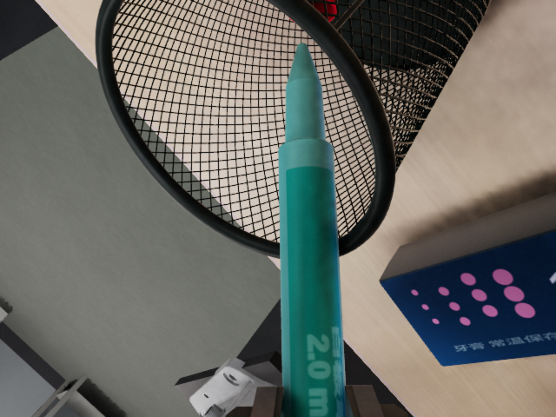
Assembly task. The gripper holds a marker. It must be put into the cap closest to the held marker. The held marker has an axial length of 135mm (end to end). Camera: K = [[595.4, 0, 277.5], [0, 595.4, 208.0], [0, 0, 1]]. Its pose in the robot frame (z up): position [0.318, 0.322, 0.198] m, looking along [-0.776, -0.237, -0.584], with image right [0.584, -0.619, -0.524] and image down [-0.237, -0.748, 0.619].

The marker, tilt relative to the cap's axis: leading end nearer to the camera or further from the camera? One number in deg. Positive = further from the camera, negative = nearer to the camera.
-0.5
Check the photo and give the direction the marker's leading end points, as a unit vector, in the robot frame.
[-0.03, 0.64, -0.77]
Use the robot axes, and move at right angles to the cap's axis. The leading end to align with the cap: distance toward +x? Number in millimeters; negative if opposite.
1.4
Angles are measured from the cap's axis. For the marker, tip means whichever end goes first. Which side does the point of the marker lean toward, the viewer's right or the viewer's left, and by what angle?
The viewer's left, 3.9°
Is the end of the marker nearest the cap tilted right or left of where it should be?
left
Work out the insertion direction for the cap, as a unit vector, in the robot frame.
[0.00, 0.60, -0.80]
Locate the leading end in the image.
[302, 45]
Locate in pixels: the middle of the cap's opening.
[311, 11]
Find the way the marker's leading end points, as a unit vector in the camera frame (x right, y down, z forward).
[-0.02, -0.95, 0.32]
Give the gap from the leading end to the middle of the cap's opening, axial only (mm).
12.4 mm
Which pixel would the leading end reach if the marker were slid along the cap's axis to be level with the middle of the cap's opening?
[303, 11]
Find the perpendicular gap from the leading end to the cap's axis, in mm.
2.4 mm
